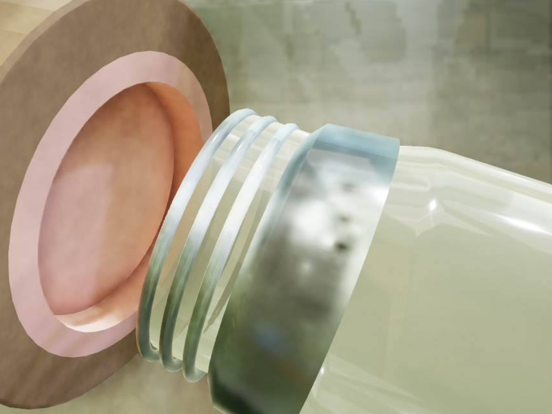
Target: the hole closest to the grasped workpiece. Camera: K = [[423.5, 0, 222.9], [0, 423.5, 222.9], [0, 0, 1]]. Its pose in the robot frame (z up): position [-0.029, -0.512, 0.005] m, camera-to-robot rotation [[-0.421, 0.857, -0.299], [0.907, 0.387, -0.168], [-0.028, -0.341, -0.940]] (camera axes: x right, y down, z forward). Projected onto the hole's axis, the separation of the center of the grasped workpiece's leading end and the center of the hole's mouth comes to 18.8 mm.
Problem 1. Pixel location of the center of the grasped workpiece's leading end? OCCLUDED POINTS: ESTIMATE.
(204, 235)

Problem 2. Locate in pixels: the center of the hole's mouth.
(140, 212)

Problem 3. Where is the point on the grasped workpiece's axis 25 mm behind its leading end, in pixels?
(303, 275)

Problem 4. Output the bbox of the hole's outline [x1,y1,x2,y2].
[37, 81, 202, 332]

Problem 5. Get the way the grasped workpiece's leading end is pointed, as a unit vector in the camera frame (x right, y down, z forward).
[-0.91, -0.36, 0.22]

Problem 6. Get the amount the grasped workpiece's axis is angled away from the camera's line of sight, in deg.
76

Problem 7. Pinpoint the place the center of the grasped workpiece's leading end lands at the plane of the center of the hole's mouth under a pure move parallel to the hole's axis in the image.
(140, 211)

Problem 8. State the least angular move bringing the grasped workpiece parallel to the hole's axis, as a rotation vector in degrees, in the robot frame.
[8, 0, 0]

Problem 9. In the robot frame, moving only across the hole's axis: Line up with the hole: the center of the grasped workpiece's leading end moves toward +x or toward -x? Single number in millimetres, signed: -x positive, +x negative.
-0.2

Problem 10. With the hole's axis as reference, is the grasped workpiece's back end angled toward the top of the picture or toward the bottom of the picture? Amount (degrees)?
2 degrees down

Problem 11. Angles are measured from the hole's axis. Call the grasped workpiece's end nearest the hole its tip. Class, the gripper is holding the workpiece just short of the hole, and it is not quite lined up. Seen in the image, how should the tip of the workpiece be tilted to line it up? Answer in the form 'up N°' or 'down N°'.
down 2°

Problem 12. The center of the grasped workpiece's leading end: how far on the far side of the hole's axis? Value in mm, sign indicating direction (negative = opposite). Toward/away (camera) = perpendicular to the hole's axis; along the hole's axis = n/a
0.2

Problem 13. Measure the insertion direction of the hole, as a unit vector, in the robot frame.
[0.00, -0.98, -0.20]

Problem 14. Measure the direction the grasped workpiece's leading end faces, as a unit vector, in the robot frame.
[0.00, -1.00, -0.05]

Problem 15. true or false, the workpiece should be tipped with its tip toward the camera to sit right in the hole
false

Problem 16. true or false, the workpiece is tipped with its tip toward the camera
true

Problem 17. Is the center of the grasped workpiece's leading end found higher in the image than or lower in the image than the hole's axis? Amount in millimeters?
0.2 mm higher
